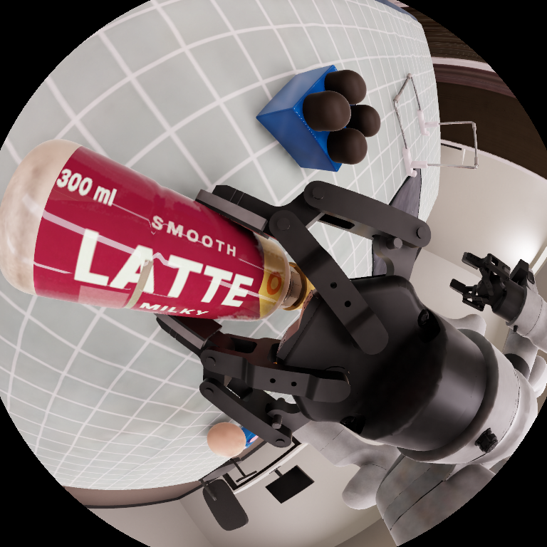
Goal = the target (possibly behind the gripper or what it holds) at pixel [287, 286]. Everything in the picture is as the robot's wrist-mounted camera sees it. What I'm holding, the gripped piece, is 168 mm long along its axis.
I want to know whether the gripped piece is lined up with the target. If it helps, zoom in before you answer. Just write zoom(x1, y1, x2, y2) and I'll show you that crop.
zoom(80, 150, 350, 420)
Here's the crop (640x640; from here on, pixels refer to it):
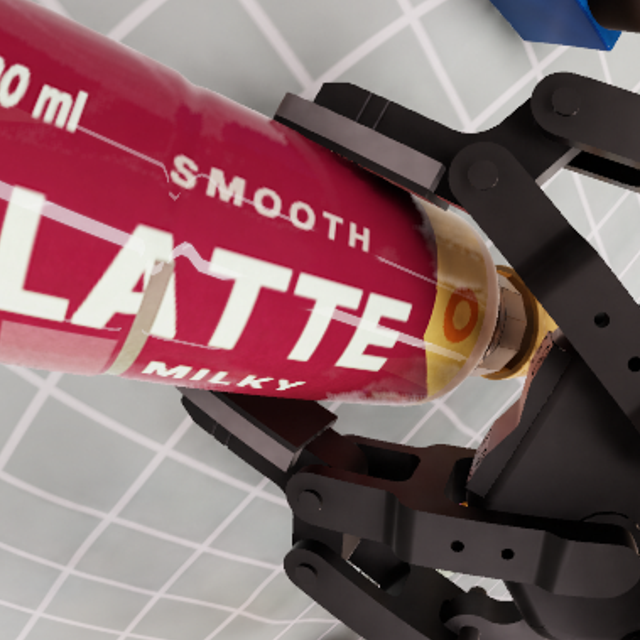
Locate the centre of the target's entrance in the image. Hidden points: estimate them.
[492, 322]
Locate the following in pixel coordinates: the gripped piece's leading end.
[479, 323]
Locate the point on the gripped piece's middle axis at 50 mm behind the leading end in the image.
[374, 294]
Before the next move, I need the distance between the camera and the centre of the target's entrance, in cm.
17.3 cm
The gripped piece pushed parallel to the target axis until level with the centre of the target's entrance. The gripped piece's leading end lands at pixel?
[499, 323]
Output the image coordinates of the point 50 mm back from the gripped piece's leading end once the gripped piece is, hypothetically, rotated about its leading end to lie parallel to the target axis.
[350, 321]
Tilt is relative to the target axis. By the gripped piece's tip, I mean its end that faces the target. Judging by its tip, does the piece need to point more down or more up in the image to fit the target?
up
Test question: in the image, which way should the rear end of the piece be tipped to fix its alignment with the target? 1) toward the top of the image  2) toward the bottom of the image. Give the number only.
2
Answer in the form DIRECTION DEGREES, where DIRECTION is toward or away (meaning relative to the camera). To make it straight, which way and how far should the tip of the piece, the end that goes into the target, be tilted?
toward 11
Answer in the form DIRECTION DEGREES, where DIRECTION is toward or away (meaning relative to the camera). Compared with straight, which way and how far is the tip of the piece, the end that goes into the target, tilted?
away 11
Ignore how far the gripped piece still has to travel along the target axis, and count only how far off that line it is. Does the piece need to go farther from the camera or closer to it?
Farther from the camera, by 3.1 mm.
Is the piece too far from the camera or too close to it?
Too close to the camera, by 3.1 mm.
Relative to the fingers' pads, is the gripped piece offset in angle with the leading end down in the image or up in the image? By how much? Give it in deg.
0°
